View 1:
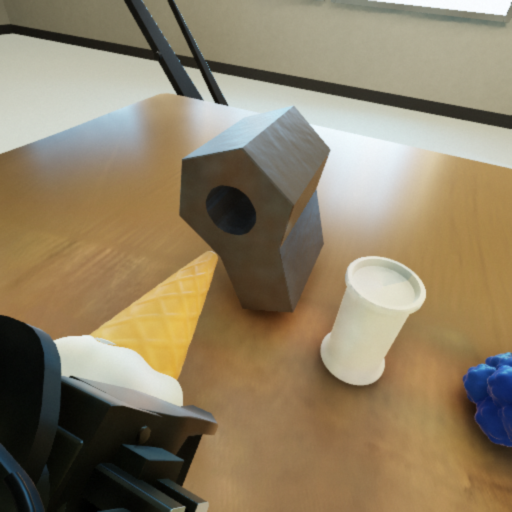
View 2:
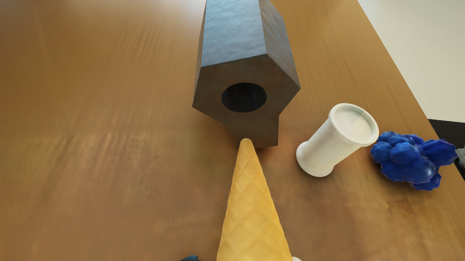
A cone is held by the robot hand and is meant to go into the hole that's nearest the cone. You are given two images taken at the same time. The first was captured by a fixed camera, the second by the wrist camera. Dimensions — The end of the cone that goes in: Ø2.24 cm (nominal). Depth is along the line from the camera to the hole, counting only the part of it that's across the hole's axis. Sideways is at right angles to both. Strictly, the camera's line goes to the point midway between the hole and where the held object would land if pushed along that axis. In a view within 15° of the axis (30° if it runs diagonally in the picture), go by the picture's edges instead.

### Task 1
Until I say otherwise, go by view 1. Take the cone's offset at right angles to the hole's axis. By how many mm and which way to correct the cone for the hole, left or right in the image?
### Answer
6.2 mm left
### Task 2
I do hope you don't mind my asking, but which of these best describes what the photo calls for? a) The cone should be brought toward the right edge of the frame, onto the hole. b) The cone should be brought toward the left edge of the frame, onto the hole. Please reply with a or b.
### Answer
b
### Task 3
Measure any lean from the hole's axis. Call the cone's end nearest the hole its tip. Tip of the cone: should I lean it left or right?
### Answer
Right.
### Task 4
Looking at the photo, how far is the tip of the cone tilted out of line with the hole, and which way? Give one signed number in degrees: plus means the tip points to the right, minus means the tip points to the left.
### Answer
-3°
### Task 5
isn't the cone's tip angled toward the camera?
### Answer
yes
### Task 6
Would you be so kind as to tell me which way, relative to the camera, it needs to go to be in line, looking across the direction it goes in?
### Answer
Toward the camera
